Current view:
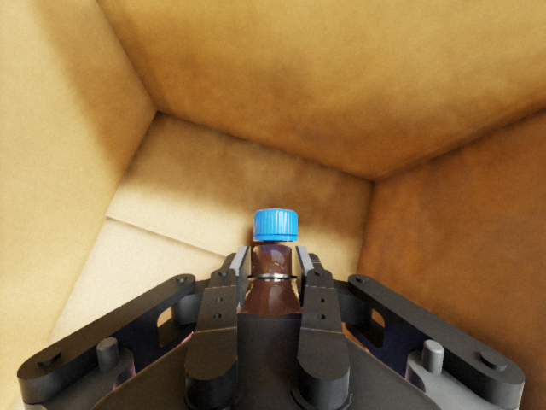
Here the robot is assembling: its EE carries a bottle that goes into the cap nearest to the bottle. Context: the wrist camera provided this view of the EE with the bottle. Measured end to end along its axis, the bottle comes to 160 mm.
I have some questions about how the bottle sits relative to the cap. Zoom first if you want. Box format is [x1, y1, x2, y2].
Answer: [220, 210, 340, 330]
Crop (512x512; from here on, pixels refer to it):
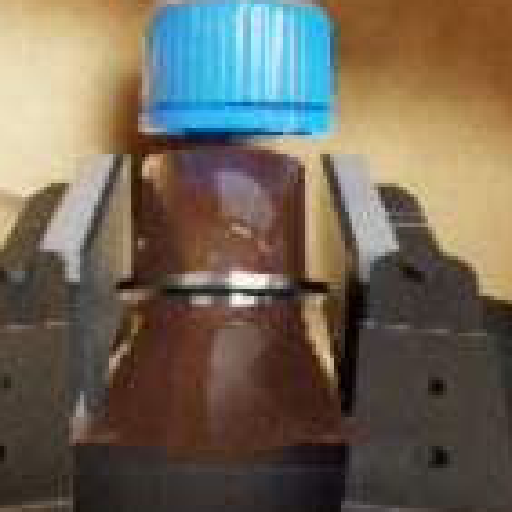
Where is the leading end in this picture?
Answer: (224, 165)
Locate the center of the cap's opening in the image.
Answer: (235, 132)
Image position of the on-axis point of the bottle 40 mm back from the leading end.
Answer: (219, 450)
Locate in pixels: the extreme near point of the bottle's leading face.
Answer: (223, 146)
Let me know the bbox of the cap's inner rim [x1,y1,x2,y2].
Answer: [153, 128, 318, 134]
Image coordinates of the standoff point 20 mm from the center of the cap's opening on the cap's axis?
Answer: (233, 265)
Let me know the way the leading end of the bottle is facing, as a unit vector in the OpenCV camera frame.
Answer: [0.01, -0.92, 0.40]
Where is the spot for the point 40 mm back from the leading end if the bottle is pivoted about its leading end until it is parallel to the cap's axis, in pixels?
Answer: (220, 441)
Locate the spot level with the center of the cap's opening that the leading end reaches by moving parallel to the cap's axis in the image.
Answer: (224, 132)
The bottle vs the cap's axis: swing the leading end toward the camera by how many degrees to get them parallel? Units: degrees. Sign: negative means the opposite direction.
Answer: 12
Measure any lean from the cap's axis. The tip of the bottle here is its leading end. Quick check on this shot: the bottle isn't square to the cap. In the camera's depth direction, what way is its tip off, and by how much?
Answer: Away from the camera, 12°
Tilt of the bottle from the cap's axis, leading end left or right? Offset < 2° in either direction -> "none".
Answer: none
